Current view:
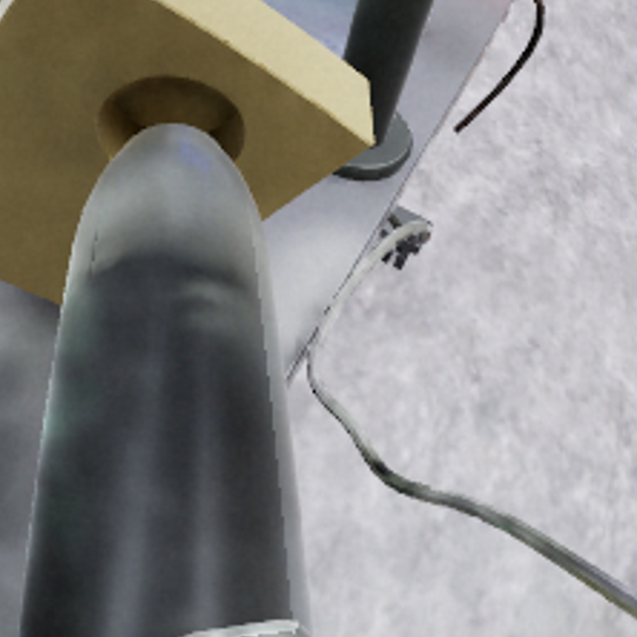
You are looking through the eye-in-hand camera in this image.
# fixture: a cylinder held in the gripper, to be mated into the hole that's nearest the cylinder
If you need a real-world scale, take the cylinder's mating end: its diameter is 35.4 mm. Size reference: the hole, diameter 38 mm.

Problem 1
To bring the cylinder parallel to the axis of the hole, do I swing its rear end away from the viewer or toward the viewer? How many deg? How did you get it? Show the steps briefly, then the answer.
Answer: Leading end at (171, 166)
50 mm back along its center line: (169, 301)
If it were straight, that would be at (148, 342)
The difference has a component of 35.9 px toward the viewer
At about 2.83 px/mm, that's 35.9 / 2.83 = 12.7 mm
Its rear end leans asin(12.7 / 50) = 15° that way, so its leading end points away from the viewer
So: 15 degrees away
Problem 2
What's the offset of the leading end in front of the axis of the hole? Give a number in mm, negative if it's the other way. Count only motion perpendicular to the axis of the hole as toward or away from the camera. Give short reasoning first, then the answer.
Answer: Leading end at (171, 166), hole at (170, 133)
Gap along the axis ≈ 16.6 mm
Pushed straight in, it lands at (178, 121)
Its miss has a component of 12.5 px toward the viewer
Scale that way ≈ 2.87 px/mm
Offset = 12.5 / 2.87 = 4.4 mm
So: 4.4
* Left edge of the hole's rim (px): (95, 124)
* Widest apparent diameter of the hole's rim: 150 px
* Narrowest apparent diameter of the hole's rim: 107 px
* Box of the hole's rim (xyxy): [95, 76, 245, 183]
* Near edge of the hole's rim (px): (178, 76)
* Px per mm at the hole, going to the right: 4.0
